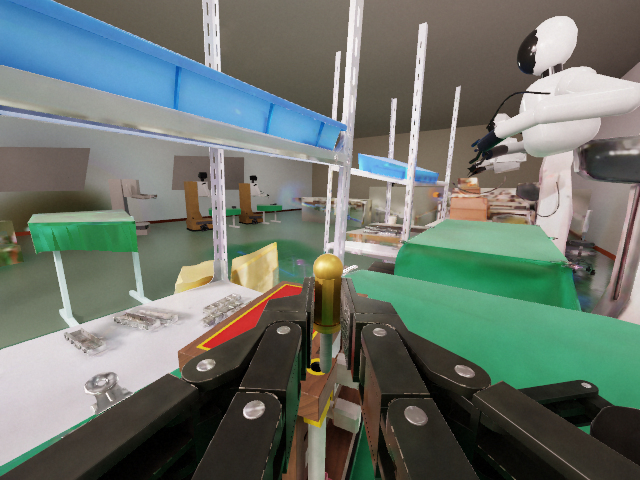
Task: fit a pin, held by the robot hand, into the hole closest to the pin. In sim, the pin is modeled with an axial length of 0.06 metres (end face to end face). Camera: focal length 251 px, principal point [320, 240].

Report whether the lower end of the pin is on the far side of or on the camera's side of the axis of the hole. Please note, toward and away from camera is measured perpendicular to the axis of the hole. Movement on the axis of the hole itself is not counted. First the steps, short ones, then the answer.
Bottom at [325, 371], hole at [317, 366]
Gap along the axis ≈ 4.6 mm
Pushed straight in, it lands at [325, 379]
Its miss has a component of 12.5 px towards the camera
Scale that way ≈ 1.38 px/mm
Offset = 12.5 / 1.38 = 9.1 mm
Answer: Camera's side
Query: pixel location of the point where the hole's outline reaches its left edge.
[310, 366]
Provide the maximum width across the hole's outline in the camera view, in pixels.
13 px
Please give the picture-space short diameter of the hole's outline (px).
9 px
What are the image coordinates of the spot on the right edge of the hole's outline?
[324, 366]
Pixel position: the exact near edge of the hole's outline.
[317, 371]
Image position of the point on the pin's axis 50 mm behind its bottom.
[328, 274]
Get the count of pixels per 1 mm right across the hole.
1.9
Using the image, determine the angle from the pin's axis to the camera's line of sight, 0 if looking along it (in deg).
53 degrees
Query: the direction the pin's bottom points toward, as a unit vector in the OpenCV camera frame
[-0.02, 0.98, 0.17]
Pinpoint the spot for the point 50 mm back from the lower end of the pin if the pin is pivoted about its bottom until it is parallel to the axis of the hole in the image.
[327, 275]
